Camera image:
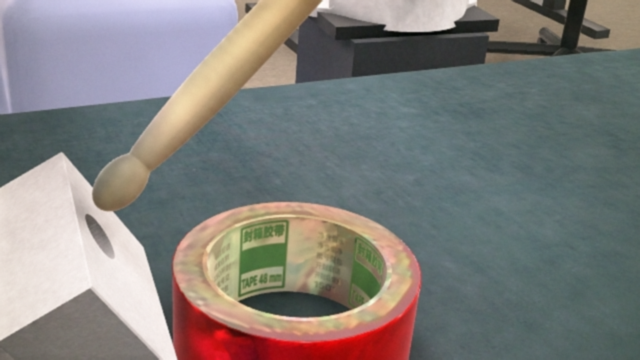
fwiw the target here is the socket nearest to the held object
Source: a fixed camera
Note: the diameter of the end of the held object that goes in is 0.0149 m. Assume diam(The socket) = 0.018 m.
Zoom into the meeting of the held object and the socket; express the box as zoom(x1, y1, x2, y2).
zoom(10, 10, 290, 290)
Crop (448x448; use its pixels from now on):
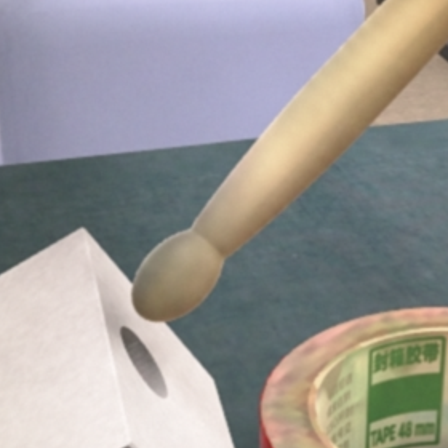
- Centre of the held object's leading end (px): [139, 316]
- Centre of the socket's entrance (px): [144, 362]
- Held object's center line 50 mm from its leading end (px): [300, 144]
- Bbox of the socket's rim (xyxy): [120, 326, 167, 398]
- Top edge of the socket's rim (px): [122, 326]
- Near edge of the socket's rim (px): [135, 368]
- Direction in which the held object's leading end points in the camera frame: [-0.66, 0.74, -0.16]
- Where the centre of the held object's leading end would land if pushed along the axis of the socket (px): [117, 329]
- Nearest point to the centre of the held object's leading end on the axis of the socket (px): [166, 349]

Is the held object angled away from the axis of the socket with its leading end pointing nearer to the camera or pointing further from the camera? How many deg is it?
Nearer, 10.3 deg

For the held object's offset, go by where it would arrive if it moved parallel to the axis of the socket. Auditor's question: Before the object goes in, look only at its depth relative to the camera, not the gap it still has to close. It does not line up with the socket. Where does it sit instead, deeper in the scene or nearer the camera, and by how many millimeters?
Nearer the camera, 4.5 mm

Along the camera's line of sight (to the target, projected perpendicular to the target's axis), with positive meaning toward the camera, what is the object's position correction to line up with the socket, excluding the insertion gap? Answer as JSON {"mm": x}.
{"mm": -4.5}
